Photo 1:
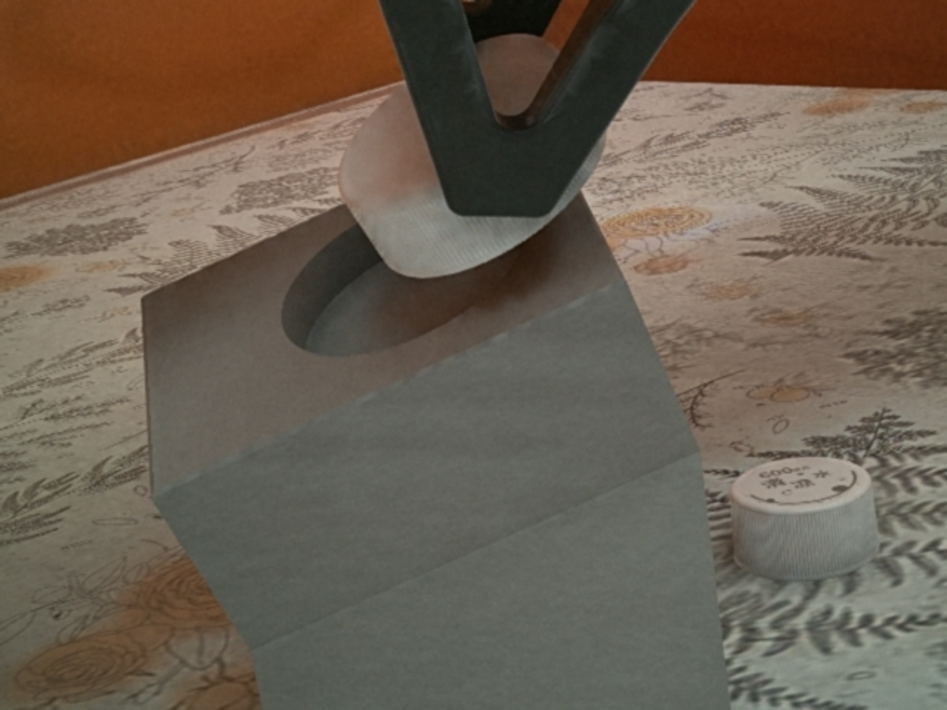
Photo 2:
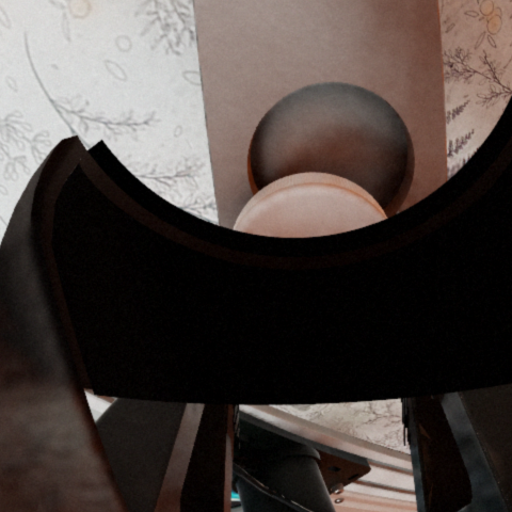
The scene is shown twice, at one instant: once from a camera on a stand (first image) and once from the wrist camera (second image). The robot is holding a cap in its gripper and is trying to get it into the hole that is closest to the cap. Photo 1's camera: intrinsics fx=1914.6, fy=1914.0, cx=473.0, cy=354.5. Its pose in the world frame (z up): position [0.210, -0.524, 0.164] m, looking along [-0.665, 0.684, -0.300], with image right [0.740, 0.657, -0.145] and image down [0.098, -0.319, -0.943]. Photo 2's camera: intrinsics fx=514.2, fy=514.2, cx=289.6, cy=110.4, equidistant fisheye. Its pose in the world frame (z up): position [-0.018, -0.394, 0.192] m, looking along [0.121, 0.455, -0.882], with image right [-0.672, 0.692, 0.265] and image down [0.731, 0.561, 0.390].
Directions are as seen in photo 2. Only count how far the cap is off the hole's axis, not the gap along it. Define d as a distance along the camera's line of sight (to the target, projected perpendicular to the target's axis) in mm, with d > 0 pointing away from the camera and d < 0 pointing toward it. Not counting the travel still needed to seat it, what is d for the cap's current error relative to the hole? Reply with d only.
18.0
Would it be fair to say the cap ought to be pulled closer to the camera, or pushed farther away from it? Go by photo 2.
pulled
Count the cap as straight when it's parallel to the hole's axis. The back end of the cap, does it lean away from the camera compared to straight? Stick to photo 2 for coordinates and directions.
No
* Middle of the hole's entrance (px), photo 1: (402, 268)
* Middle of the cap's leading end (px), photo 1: (492, 186)
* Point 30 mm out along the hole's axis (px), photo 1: (321, 111)
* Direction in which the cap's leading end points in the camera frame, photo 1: [0.51, 0.69, 0.51]
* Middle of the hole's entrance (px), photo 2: (331, 166)
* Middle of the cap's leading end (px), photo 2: (312, 253)
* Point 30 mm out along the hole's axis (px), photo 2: (341, 206)
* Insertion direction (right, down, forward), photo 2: [0.01, -0.15, 0.99]
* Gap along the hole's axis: 10.1 mm
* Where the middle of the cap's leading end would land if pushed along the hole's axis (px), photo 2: (311, 237)
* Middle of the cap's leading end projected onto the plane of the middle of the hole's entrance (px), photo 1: (516, 239)
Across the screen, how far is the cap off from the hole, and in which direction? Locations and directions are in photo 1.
17.9 mm to the right
